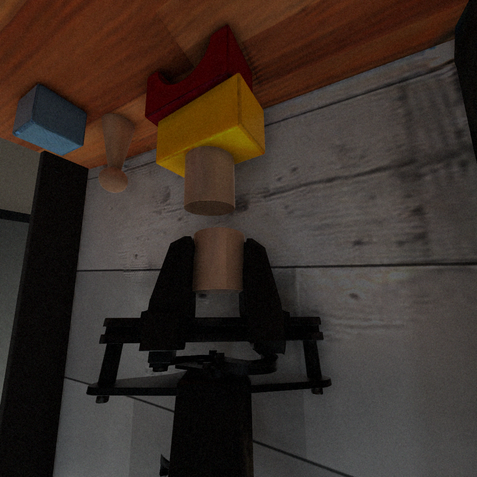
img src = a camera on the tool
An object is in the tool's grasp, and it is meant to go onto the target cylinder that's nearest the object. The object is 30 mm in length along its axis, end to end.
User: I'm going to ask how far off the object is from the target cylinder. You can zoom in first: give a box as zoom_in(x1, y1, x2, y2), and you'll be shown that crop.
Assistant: zoom_in(120, 170, 280, 330)
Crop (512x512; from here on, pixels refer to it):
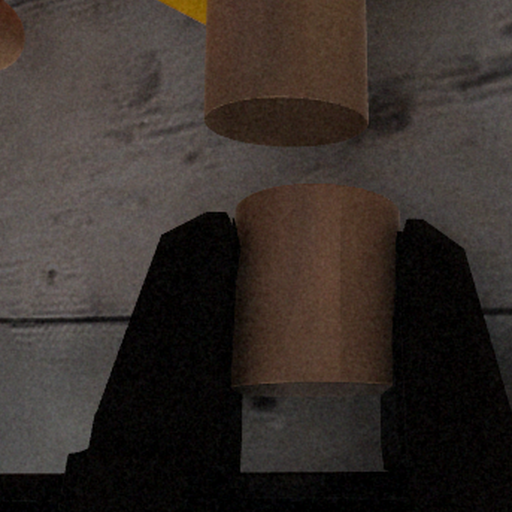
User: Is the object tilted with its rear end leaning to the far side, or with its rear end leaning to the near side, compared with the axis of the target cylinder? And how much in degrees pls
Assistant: Near side, 10.0 deg
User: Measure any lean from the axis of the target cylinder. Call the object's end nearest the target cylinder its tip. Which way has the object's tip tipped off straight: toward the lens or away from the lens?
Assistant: Away from the lens, by 10.0°.
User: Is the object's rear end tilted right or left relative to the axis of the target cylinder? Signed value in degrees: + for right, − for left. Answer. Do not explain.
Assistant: -0.9
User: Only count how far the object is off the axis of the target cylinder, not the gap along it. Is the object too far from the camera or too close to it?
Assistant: Too far from the camera, by 2 mm.
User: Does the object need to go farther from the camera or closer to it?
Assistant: Closer to the camera, by 2 mm.
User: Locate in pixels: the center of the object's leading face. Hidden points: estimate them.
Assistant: (318, 213)
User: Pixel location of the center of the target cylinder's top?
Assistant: (287, 126)
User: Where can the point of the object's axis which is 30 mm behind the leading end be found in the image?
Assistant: (315, 388)
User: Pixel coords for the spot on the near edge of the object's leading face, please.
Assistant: (321, 182)
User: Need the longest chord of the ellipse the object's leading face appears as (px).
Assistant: 165 px
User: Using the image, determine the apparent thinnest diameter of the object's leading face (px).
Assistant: 56 px
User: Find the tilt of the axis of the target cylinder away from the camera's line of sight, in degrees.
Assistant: 72.6 deg
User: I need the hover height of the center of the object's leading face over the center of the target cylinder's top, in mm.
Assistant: 15 mm
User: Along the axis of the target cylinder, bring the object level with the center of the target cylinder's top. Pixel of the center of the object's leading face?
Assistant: (318, 130)
